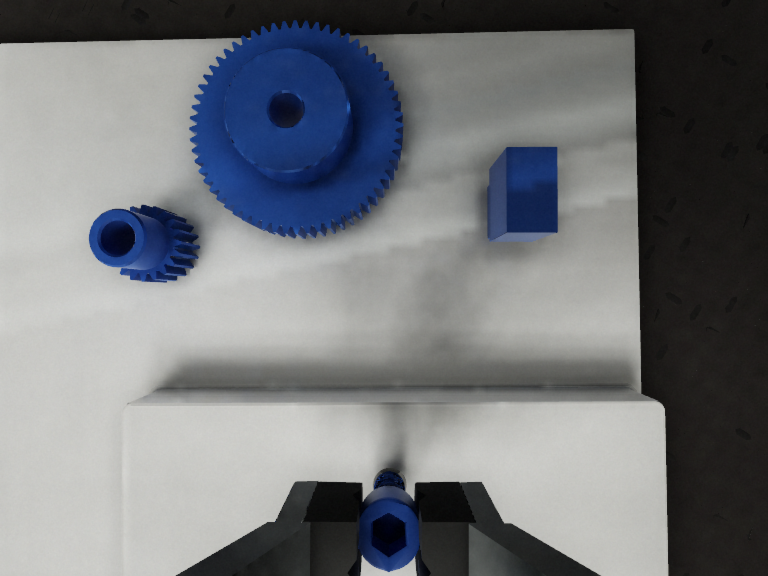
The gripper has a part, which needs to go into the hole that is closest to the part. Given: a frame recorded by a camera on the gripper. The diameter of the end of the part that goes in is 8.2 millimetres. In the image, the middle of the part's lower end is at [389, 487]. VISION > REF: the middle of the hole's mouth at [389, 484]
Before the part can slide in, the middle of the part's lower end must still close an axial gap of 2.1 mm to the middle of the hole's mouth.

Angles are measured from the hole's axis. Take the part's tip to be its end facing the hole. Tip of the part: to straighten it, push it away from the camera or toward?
Toward
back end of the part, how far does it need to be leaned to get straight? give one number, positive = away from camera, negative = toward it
+11.3°
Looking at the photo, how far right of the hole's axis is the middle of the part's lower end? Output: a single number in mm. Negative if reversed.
-0.1
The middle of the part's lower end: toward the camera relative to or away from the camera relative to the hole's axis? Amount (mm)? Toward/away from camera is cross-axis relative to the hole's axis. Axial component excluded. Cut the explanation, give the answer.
Toward, 0.4 mm
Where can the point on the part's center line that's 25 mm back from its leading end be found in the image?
[388, 526]
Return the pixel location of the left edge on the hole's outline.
[373, 484]
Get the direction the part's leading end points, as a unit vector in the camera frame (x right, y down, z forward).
[0.02, 0.21, 0.98]
